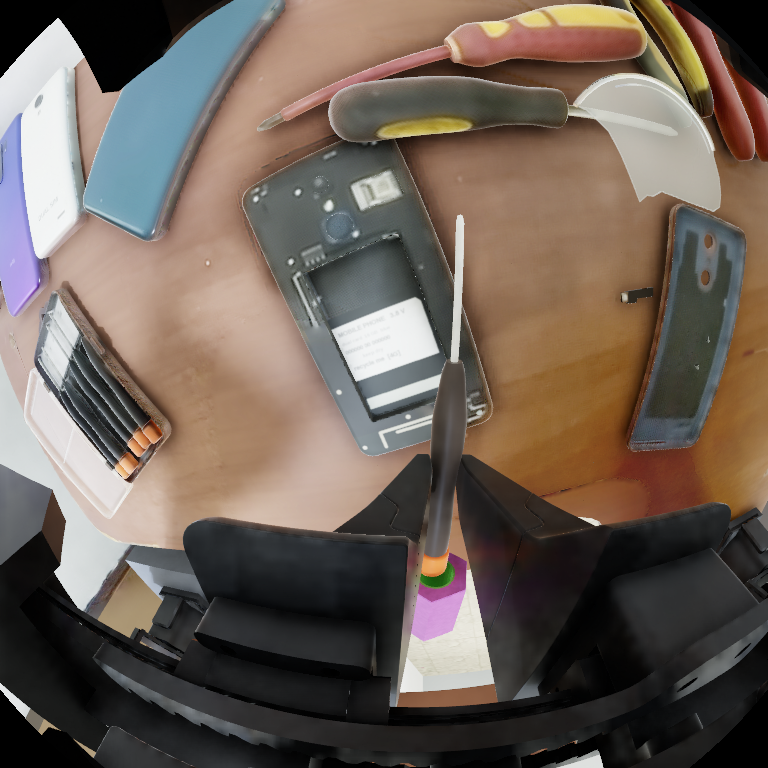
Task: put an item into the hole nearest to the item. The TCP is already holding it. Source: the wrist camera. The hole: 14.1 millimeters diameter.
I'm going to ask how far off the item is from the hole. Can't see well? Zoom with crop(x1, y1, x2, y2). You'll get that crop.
crop(380, 480, 500, 600)
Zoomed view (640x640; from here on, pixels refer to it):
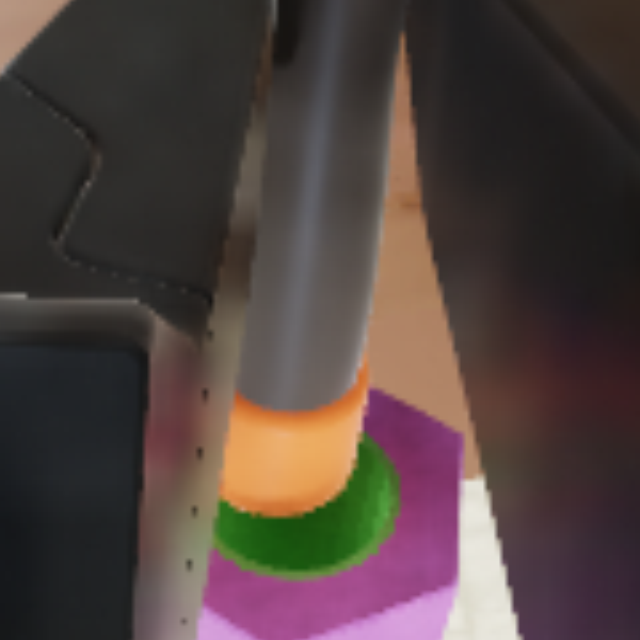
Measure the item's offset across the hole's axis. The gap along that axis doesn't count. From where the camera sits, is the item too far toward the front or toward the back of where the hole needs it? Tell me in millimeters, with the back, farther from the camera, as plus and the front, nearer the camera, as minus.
+2.2 mm
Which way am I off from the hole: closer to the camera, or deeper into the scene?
Deeper into the scene.
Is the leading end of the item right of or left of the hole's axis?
Left
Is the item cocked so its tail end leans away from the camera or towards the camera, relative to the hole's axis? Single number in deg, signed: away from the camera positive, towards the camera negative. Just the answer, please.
2
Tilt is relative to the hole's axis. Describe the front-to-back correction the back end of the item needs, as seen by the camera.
Leaning toward the camera
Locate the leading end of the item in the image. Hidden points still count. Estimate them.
(274, 463)
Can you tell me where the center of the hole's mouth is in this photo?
(295, 492)
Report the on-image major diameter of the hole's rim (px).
193 px
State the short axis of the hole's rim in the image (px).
151 px
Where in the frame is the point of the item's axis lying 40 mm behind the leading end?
(328, 70)
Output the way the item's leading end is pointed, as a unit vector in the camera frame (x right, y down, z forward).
[0.00, 0.93, 0.38]
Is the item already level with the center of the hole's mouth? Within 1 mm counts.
Yes
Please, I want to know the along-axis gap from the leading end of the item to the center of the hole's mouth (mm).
0.4 mm
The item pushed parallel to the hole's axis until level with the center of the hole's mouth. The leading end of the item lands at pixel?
(274, 466)
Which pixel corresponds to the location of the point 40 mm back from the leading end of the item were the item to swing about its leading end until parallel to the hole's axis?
(325, 81)
